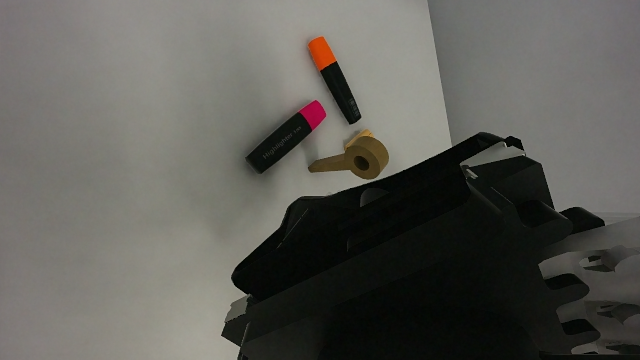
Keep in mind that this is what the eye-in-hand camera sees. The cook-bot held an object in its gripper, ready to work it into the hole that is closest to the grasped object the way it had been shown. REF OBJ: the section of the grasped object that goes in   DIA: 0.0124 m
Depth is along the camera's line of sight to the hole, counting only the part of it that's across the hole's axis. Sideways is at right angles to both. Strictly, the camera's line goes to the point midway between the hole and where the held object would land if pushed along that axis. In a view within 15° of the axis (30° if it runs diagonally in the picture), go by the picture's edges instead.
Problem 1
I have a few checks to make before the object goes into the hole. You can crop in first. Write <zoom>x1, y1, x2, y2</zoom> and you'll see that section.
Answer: <zoom>310, 140, 410, 240</zoom>
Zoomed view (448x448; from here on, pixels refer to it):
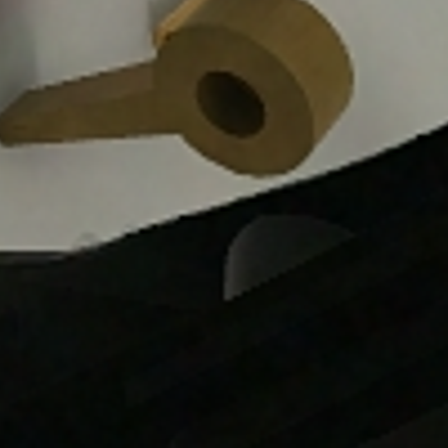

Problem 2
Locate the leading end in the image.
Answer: (140, 225)

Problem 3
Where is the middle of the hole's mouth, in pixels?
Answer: (229, 104)

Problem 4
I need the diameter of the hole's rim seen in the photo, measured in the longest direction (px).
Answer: 80

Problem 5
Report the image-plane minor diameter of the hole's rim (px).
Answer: 54

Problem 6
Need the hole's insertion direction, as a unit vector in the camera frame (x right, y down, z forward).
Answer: [0.60, -0.60, 0.53]

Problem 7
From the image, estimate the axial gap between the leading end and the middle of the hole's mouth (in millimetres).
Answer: 34.5

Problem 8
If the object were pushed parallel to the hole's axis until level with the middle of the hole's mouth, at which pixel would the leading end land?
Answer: (243, 109)

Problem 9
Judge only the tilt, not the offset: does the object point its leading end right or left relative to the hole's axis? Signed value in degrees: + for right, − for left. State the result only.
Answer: 2

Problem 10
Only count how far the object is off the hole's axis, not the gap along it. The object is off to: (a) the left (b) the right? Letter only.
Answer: b

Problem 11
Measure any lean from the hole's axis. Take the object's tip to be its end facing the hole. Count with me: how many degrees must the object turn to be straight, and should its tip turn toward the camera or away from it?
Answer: 17 degrees, away from the camera.

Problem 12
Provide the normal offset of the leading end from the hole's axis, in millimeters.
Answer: 2.9
